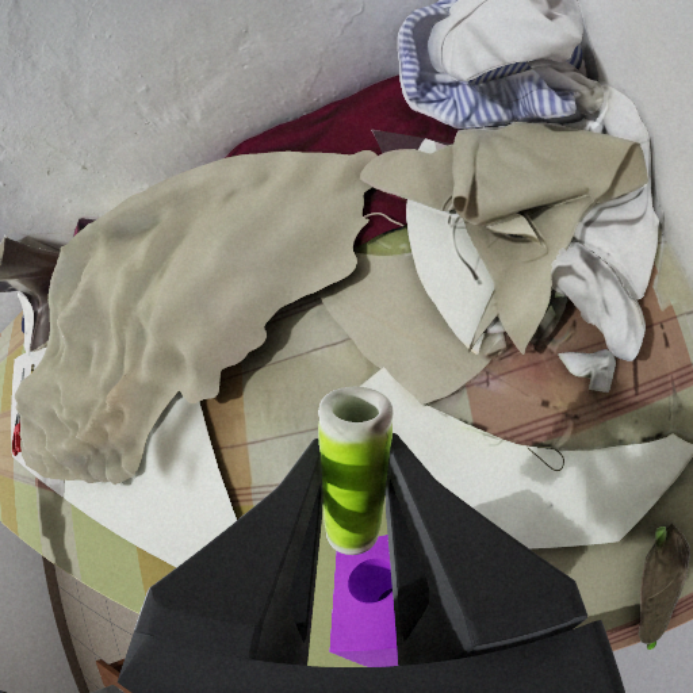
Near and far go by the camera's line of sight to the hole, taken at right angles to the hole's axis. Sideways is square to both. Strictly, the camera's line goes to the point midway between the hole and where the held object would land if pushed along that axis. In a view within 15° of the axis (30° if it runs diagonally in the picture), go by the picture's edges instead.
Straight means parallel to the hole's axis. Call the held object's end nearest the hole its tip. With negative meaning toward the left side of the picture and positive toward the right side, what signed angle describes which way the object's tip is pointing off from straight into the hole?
-19°
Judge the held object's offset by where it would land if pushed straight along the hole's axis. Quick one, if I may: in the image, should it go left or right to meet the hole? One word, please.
left
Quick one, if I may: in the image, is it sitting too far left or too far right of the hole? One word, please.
right
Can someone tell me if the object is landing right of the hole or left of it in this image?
It's landing right of it.
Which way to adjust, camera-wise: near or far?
Near.
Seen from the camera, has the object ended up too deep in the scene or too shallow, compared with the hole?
Too deep
